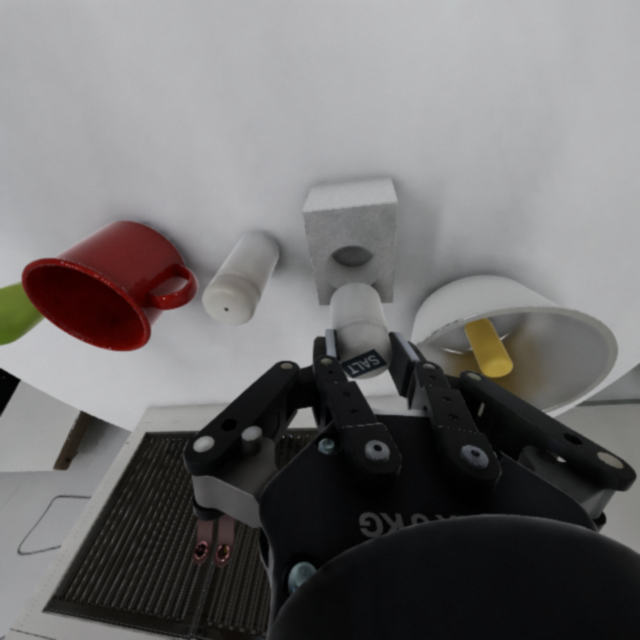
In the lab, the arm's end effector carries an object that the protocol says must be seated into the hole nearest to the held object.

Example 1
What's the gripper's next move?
Swing the object's tail end 5° left, pivoting on its leading end. Move the object 3.1 mm left and 23.2 mm closer to the camera. Then push it straight in.
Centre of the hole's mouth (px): [351, 270]
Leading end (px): [354, 301]
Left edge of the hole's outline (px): [324, 270]
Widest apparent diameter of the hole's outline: 54 px
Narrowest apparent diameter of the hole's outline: 46 px
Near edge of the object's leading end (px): [355, 281]
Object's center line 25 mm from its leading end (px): [357, 323]
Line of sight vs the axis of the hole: 32°
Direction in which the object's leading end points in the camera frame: [0.02, -0.67, 0.74]
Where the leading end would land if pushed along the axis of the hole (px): [354, 296]
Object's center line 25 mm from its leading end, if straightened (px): [354, 324]
